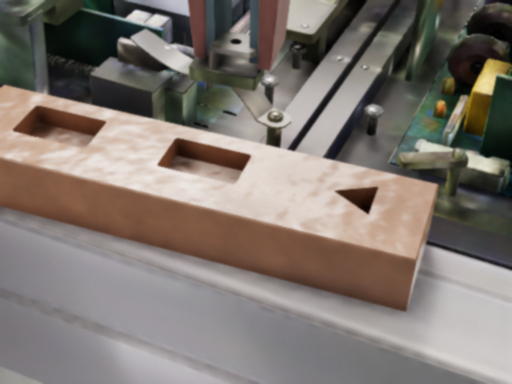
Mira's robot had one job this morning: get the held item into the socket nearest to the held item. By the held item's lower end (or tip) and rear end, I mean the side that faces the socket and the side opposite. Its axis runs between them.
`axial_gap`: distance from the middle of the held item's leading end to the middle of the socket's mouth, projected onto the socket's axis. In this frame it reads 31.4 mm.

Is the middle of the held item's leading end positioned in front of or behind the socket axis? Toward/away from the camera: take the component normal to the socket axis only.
Behind
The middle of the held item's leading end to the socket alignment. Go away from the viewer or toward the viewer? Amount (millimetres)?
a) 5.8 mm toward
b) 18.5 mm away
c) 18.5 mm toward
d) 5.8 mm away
a
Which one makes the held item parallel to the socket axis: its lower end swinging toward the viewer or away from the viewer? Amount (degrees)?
Away, 1 degree
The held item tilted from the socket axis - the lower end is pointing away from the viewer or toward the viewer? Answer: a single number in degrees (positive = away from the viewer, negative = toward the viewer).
-1
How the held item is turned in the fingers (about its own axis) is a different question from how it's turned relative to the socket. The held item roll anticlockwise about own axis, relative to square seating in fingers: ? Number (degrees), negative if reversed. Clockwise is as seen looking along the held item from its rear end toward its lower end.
+1
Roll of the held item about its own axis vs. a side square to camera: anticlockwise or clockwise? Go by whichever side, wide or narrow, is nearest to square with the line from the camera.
Clockwise
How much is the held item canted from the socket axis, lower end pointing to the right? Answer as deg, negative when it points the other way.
0
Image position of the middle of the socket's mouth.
(204, 160)
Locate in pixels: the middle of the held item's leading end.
(226, 75)
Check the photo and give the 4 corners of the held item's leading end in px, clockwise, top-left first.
(199, 61), (264, 72), (254, 91), (188, 79)
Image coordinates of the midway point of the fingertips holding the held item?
(240, 39)
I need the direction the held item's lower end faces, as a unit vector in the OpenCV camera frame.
[-0.05, 0.80, 0.60]
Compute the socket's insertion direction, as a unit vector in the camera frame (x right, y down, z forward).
[-0.05, 0.79, 0.61]
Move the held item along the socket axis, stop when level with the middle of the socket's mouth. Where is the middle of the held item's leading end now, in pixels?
(223, 151)
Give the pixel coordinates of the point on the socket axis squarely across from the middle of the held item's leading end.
(206, 84)
